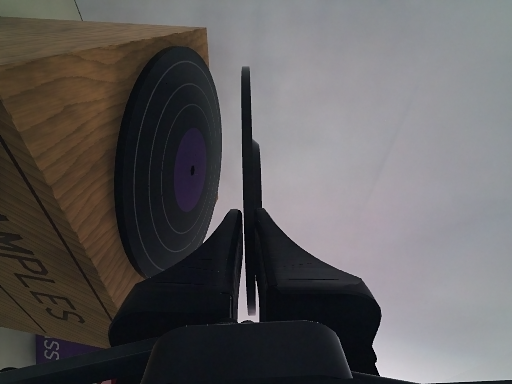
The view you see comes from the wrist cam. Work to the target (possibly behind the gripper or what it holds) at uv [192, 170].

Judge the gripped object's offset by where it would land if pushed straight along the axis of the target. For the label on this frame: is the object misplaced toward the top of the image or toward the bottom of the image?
Bottom
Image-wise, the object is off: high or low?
Low
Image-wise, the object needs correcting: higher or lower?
Higher
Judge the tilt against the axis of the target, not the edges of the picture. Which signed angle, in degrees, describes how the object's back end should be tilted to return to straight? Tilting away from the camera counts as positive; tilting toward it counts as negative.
-8°
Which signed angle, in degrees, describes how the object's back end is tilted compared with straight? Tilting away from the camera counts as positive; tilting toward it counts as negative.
+8°
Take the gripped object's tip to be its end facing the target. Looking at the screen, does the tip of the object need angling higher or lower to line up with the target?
Higher
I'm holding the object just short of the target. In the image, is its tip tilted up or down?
Down
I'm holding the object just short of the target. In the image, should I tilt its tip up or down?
Up
